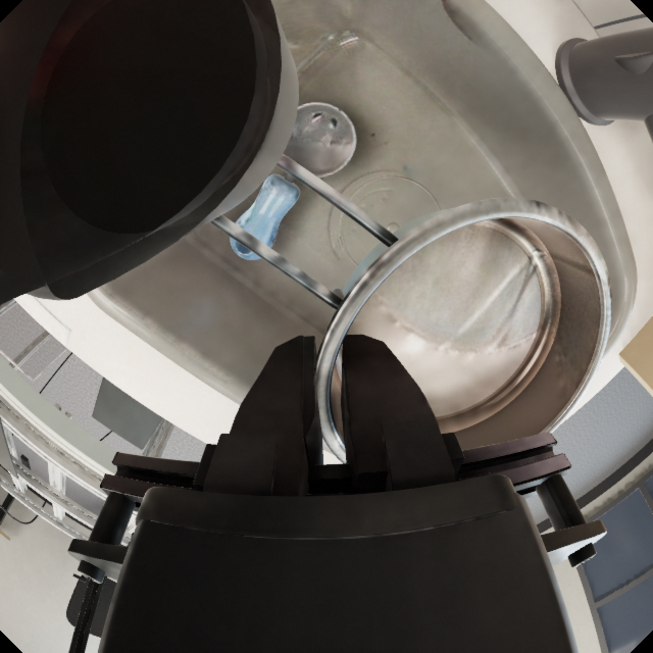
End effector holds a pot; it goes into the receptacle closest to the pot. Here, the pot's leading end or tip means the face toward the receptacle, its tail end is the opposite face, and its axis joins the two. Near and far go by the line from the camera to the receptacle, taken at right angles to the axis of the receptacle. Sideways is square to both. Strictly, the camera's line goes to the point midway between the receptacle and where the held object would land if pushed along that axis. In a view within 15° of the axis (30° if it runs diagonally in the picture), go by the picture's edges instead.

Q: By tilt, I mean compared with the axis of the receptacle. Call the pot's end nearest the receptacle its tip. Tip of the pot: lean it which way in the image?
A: Right
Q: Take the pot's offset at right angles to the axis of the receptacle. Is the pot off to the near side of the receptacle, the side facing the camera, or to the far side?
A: far
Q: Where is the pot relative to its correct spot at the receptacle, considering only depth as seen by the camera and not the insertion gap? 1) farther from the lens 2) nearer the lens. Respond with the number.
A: 1
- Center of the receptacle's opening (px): [412, 272]
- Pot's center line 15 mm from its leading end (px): [472, 358]
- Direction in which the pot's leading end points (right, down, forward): [-0.05, -0.46, 0.89]
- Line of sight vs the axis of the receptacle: 25°
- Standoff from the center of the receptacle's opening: 0.78 cm
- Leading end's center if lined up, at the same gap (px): [418, 280]
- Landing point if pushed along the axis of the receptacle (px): [447, 324]
